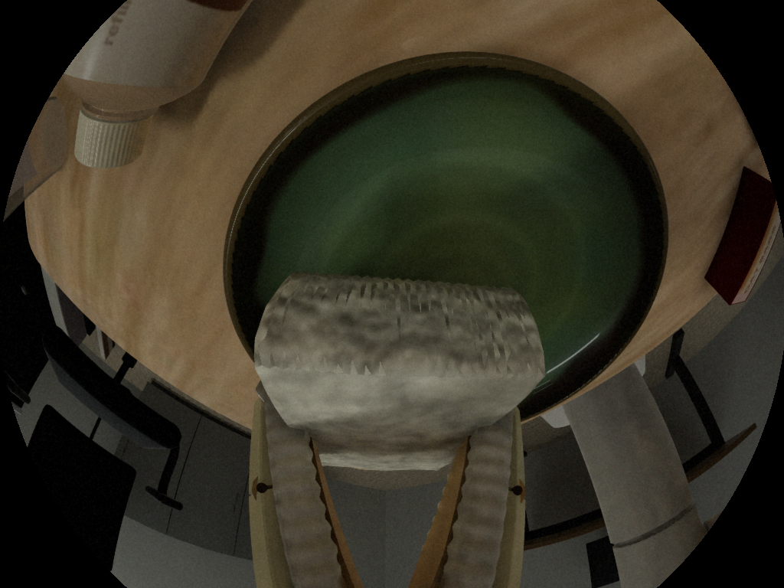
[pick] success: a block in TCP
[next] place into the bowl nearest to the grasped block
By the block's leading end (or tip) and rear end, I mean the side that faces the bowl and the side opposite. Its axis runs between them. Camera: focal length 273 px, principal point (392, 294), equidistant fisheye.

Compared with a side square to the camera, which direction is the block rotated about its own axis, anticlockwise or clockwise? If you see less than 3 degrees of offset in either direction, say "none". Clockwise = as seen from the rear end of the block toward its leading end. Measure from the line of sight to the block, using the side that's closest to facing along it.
Clockwise

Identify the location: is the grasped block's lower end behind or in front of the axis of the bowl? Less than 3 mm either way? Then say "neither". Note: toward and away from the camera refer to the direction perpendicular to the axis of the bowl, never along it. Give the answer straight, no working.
Behind

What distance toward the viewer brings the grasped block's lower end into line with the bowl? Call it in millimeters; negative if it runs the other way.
4.7

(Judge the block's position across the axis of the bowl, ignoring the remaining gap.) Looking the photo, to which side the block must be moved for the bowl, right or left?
Right

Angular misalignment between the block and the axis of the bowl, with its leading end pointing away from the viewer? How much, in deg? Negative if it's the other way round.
-4

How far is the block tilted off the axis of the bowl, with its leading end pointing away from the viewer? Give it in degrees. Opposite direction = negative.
-4

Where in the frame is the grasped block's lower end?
(390, 378)

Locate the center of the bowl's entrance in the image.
(475, 345)

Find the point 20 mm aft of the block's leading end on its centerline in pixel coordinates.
(390, 424)

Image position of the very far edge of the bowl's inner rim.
(467, 433)

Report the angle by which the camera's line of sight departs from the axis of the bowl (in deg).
52

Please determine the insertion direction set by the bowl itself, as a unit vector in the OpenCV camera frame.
[0.00, -0.62, 0.78]

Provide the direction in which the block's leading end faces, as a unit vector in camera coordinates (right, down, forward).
[0.00, -0.68, 0.73]

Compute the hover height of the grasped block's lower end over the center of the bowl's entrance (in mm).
7.4

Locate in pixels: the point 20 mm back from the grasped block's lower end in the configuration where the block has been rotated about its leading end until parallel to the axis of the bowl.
(390, 422)

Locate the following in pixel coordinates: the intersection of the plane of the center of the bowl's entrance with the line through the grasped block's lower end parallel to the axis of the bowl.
(390, 364)

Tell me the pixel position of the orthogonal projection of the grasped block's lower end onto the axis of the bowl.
(479, 359)

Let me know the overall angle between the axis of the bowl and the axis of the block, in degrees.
5
